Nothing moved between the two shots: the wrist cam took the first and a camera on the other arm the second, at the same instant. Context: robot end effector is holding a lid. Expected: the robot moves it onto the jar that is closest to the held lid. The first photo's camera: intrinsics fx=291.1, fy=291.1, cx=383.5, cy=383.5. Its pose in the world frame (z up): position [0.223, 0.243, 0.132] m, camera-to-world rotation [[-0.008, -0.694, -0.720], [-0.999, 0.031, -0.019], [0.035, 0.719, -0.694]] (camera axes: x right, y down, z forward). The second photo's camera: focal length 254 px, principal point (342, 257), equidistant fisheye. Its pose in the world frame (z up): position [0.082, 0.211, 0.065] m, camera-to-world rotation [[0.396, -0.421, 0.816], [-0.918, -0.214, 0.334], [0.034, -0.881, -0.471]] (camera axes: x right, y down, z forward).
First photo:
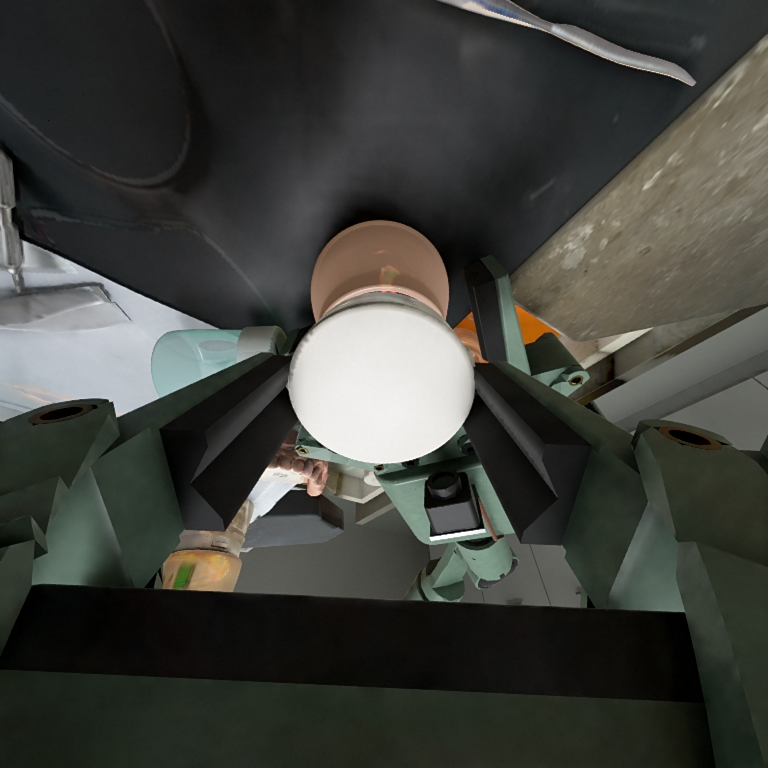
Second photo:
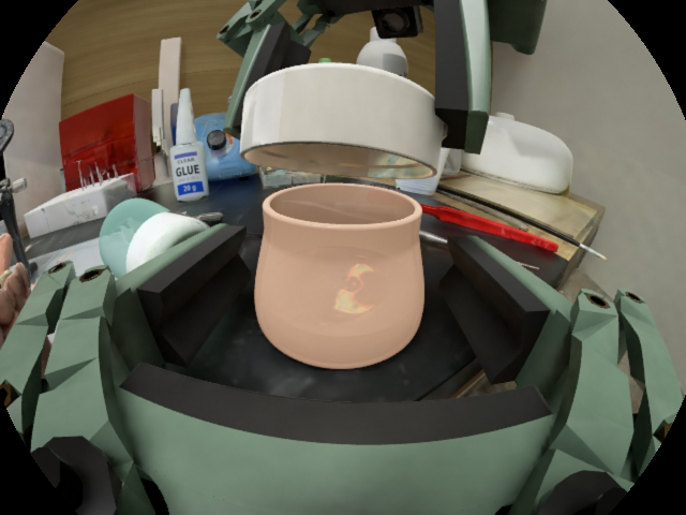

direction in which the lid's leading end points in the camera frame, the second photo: [-0.09, 0.97, 0.21]
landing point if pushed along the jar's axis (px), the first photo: (381, 352)
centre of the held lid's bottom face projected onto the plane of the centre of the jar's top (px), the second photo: (337, 200)
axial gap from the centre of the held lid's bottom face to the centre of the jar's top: 10.6 mm
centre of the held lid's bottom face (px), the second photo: (338, 166)
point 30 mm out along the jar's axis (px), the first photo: (385, 407)
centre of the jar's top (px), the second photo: (342, 198)
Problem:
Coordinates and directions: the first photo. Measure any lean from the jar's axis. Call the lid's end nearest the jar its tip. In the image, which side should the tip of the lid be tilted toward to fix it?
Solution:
Left
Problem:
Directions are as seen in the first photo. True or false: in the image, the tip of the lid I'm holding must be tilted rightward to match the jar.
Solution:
False
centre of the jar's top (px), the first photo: (382, 346)
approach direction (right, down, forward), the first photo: [-0.04, -0.72, 0.69]
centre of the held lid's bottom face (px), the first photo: (382, 371)
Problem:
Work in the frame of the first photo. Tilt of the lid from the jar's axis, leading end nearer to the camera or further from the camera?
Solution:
further
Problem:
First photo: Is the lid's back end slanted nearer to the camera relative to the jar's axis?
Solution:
yes
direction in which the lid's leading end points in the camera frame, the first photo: [0.02, -0.50, 0.86]
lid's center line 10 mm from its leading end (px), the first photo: (381, 384)
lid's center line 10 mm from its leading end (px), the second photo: (341, 133)
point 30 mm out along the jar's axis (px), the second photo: (346, 101)
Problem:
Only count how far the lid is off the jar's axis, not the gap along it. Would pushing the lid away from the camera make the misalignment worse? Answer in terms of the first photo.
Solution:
Yes
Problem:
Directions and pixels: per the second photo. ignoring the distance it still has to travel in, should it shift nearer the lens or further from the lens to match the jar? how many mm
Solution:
further from the lens, 2.6 mm
